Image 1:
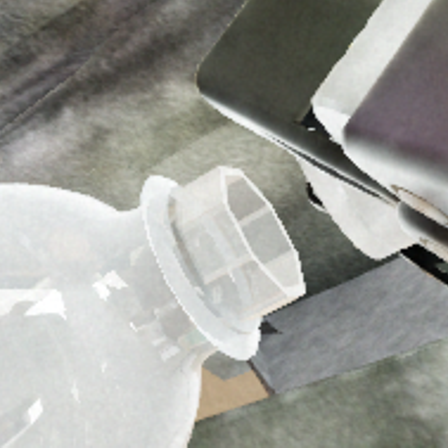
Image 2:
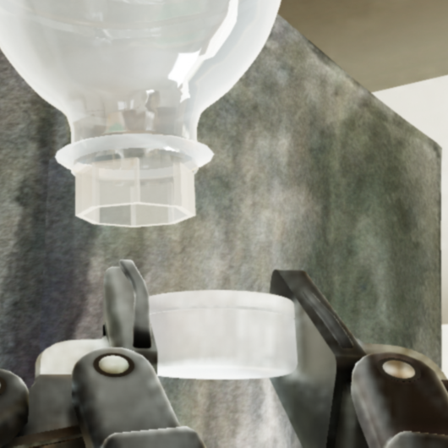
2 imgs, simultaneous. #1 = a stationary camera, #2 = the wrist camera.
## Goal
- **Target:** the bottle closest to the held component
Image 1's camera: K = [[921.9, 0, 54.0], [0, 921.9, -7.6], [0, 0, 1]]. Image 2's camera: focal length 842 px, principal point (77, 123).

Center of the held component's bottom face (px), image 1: (326, 160)
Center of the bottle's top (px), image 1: (261, 228)
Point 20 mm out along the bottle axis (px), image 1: (374, 166)
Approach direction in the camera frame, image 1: [-0.76, 0.55, 0.35]
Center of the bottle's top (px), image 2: (135, 215)
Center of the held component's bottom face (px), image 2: (213, 304)
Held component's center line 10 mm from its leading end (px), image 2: (215, 360)
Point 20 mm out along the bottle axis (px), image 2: (137, 320)
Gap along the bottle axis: 17.4 mm
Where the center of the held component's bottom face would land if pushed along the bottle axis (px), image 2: (209, 211)
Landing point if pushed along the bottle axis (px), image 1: (223, 219)

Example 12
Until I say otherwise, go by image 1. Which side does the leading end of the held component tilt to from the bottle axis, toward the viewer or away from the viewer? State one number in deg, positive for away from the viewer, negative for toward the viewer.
1

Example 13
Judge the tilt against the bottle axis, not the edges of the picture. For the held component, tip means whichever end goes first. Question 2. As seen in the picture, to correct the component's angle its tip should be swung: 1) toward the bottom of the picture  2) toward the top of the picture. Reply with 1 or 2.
1

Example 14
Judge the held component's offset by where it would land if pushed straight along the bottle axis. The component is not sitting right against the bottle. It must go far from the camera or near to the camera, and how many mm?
Far from the camera, by 13.9 mm.
